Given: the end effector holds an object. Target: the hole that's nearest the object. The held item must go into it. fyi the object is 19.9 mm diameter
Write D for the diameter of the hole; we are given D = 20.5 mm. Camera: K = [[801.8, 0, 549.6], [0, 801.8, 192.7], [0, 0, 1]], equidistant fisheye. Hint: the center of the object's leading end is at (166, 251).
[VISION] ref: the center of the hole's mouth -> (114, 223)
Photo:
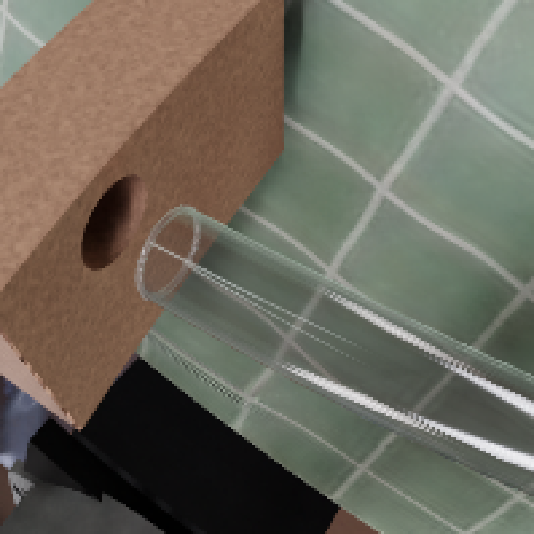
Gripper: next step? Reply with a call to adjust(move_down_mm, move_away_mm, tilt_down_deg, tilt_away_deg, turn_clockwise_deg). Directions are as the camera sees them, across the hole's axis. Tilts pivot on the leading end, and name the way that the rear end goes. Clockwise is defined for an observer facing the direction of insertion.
adjust(0.5, -1.5, 1, 4, 0)
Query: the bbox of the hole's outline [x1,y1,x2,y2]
[81, 175, 146, 270]
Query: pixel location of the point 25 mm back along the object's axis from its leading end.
(273, 310)
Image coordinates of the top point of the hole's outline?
(140, 177)
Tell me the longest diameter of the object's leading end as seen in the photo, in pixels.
103
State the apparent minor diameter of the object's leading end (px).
47
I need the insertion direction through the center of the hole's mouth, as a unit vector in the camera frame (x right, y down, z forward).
[-0.90, -0.44, 0.02]
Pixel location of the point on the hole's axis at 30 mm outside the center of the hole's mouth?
(239, 296)
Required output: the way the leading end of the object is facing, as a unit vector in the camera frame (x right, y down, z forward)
[-0.91, -0.40, 0.08]
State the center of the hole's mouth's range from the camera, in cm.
16.2 cm
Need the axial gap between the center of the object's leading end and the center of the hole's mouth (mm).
12.2
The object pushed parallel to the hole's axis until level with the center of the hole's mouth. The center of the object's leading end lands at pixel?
(118, 222)
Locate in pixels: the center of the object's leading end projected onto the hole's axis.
(162, 252)
